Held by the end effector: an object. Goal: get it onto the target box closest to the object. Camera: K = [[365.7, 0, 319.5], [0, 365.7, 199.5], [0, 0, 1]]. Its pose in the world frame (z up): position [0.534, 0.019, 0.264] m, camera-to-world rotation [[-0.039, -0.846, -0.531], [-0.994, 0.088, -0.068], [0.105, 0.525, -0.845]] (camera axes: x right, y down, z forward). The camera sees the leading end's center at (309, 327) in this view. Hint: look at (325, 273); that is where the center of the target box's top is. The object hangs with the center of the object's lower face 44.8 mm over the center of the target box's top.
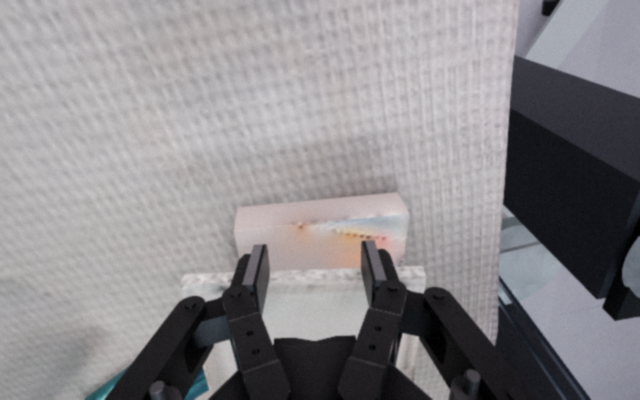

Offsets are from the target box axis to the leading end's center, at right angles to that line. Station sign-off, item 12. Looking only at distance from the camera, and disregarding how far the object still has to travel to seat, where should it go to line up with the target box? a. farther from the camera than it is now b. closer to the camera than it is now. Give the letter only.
b
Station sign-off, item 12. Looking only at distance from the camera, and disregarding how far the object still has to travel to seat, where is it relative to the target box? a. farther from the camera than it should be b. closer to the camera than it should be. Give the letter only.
a
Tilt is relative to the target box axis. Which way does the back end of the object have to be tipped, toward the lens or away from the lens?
Away from the lens
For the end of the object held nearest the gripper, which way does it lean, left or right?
left
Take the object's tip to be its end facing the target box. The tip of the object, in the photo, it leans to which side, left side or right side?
right
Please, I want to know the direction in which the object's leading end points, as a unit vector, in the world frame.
[-0.03, -0.09, -1.00]
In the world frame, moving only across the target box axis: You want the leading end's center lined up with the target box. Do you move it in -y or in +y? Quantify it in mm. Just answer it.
15.9 mm -y
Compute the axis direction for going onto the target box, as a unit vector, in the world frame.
[0.00, 0.00, -1.00]
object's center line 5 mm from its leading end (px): (308, 334)
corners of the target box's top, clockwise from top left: (232, 229), (410, 213), (399, 307), (252, 324)
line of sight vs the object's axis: 50°
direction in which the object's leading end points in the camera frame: [-0.02, -0.51, 0.86]
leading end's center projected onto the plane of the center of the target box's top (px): (304, 279)
